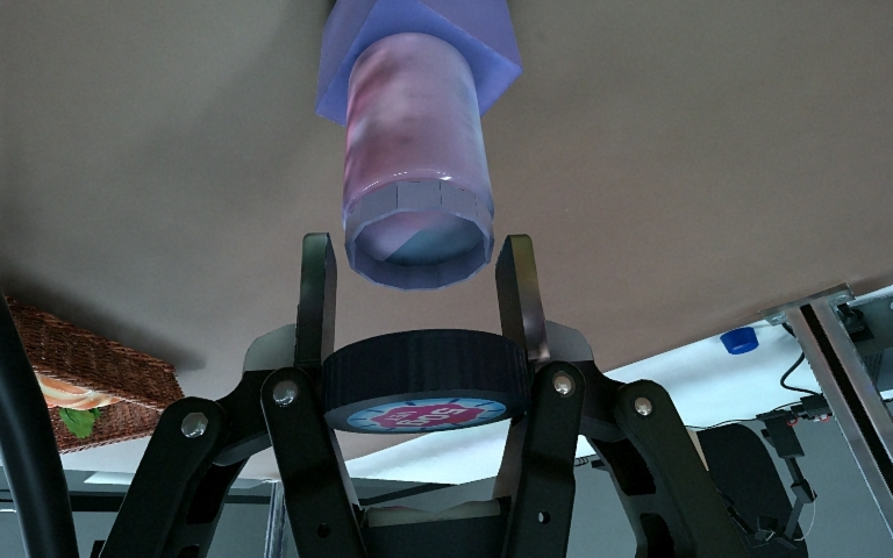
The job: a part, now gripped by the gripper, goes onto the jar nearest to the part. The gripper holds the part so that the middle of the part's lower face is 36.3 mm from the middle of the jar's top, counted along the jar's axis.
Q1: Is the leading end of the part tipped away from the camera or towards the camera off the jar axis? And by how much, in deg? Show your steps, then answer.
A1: Leading end at (424, 363)
10 mm back along its center line: (427, 402)
If it were straight, that would be at (426, 401)
The difference has a component of 0.9 px away from the camera
At about 1.18 px/mm, that's 0.9 / 1.18 = 0.8 mm
Its tail end leans asin(0.8 / 10) = 5° that way, so its leading end points towards the camera
=> 5 degrees towards
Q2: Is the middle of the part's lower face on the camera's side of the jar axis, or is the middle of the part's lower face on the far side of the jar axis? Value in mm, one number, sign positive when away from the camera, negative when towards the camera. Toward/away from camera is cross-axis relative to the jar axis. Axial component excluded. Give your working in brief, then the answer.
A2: Leading end at (424, 363), jar at (420, 254)
Gap along the axis ≈ 36.3 mm
Pushed straight on, it lands at (419, 249)
Its miss has a component of 5.3 px towards the camera
Scale that way ≈ 1.87 px/mm
Offset = 5.3 / 1.87 = 2.8 mm
=> -2.8
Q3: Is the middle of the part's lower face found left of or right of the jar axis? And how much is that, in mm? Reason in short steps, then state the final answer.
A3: Leading end at (424, 363), jar at (420, 254)
Gap along the axis ≈ 36.3 mm
Pushed straight on, it lands at (419, 249)
Its miss has a component of 1.0 px left
Scale that way ≈ 3.3 px/mm
Offset = 1.0 / 3.3 = 0.3 mm
=> 0.3 mm left
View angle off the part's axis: 73 degrees
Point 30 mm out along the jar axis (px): (425, 345)
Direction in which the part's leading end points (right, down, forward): [-0.08, -0.89, 0.45]
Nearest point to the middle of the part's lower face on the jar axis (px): (426, 367)
